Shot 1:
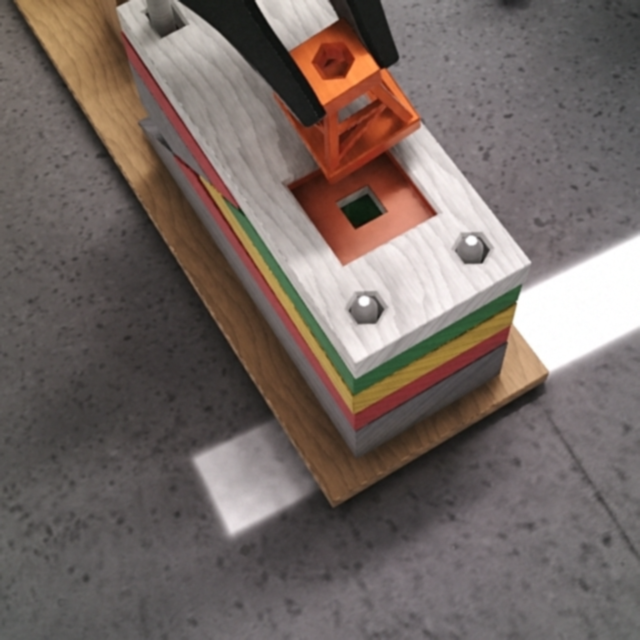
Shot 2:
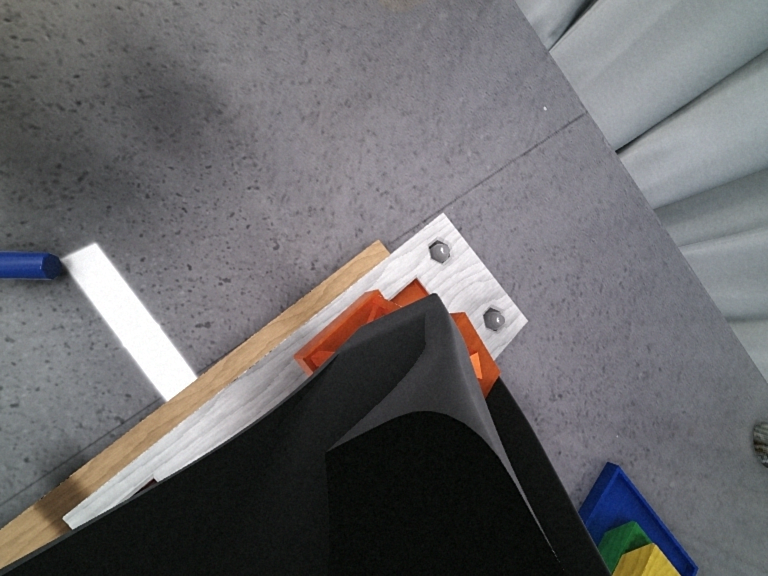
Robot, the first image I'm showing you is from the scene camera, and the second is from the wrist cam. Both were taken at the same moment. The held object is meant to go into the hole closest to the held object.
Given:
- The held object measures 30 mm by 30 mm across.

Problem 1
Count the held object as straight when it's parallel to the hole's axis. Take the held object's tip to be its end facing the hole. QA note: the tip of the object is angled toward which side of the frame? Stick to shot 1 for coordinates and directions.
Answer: Right
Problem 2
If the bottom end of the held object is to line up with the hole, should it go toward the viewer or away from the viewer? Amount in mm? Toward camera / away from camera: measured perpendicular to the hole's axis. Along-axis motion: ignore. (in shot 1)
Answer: Toward, 23 mm
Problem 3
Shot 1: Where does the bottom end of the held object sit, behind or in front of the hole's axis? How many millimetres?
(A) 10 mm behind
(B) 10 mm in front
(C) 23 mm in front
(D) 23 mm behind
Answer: D
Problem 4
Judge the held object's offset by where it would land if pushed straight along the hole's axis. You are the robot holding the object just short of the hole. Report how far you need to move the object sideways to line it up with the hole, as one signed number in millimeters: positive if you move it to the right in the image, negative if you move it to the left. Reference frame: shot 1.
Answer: +3 mm
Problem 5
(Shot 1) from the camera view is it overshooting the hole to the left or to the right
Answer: to the left
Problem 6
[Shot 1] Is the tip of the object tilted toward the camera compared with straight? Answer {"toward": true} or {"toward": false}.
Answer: {"toward": false}
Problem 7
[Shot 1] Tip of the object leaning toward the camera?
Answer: No
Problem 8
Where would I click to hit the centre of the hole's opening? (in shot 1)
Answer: (361, 197)
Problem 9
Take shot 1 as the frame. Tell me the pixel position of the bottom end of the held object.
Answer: (348, 114)
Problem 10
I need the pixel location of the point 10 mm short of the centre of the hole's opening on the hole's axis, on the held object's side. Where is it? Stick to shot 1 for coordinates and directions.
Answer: (361, 178)
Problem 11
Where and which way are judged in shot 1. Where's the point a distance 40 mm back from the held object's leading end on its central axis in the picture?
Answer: (333, 62)
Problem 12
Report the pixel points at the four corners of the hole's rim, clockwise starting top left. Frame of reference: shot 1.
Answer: (283, 182), (379, 131), (441, 212), (342, 267)
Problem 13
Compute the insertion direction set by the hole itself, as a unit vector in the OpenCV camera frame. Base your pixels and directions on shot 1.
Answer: [0.04, 0.43, 0.90]
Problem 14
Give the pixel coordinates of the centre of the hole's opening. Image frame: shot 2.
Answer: (415, 336)
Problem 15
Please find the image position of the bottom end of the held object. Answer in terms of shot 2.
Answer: (359, 359)
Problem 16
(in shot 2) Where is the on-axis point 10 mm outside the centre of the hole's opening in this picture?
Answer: (427, 335)
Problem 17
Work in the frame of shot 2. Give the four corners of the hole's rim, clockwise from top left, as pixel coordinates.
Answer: (352, 331), (417, 274), (471, 341), (412, 403)
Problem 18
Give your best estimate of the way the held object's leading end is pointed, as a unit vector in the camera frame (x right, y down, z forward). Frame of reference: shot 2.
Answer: [-0.57, 0.13, 0.81]
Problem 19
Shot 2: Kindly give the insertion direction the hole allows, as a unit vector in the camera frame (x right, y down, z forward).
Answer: [-0.30, 0.18, 0.94]
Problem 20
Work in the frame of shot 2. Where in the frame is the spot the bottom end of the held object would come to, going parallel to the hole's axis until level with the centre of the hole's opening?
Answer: (354, 358)
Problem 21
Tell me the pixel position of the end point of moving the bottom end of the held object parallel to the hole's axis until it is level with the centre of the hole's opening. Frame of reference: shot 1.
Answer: (348, 129)
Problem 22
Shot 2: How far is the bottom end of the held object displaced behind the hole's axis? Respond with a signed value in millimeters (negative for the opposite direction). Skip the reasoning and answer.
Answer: -22
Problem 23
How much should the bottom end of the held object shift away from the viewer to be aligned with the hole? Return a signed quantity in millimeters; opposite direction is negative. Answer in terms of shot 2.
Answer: 22
